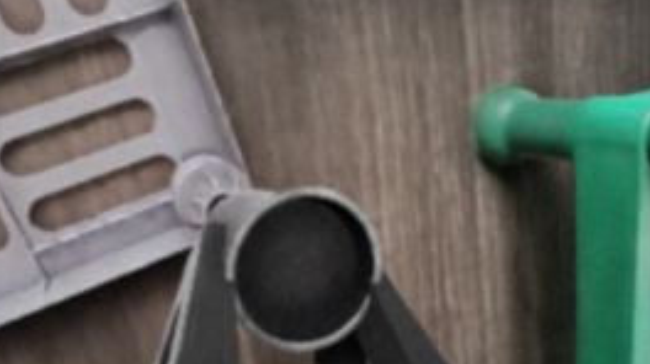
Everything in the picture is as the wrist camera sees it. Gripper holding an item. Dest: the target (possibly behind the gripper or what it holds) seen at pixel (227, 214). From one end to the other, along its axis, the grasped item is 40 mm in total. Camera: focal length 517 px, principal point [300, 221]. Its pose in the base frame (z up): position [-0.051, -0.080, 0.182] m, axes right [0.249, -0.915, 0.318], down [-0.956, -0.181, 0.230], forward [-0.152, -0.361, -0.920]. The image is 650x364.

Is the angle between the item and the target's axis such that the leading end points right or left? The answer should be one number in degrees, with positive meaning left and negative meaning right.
2
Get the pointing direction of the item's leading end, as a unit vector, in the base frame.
[-0.12, 0.00, -0.99]
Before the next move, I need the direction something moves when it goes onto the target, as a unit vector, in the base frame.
[0.00, 0.00, -1.00]
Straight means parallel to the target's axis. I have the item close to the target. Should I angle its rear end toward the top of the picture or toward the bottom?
Bottom
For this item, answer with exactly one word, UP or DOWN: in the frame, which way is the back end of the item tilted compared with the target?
UP
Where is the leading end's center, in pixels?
[248, 237]
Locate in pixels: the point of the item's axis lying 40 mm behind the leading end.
[308, 271]
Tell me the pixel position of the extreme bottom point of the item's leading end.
[251, 283]
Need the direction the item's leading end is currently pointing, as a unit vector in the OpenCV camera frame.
[-0.34, -0.11, 0.93]
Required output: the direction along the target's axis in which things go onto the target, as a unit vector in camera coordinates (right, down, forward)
[-0.32, -0.23, 0.92]
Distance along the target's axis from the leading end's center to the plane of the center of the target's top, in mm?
24.7 mm
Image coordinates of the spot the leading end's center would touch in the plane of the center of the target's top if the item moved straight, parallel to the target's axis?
[228, 214]
